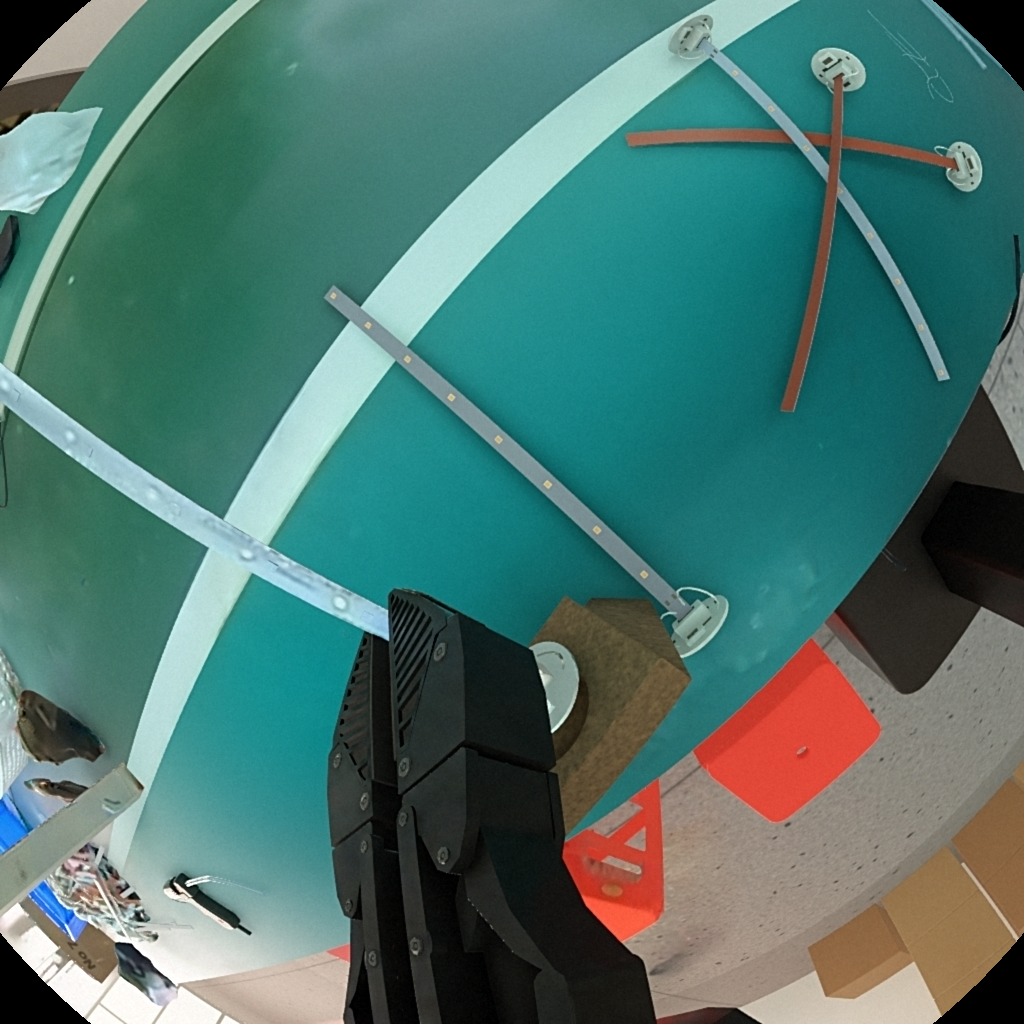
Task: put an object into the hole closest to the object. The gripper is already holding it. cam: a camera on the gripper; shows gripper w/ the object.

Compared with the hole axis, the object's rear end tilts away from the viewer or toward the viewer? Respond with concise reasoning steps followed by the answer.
If it were straight, the object would be seen about 51° from end-on
It's seen about 47° from end-on
Its rear end leans 51 - 47 = 4° toward the viewer, so its leading end points away from the viewer
=> toward
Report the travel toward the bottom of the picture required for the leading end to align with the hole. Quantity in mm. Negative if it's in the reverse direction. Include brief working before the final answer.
Leading end at (538, 691), hole at (543, 715)
Gap along the axis ≈ 8.3 mm
Pushed straight in, it lands at (552, 698)
Its miss has a component of 19.0 px toward the top of the picture
Scale that way ≈ 2.4 px/mm
Offset = 19.0 / 2.4 = 7.9 mm
=> 7.9
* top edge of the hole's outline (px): (569, 665)
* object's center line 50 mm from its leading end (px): (438, 647)
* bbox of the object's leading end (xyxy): [502, 643, 579, 740]
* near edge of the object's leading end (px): (573, 707)
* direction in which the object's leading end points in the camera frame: [0.71, 0.51, 0.48]
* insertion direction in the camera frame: [0.72, 0.57, 0.39]
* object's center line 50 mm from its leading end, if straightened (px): (439, 636)
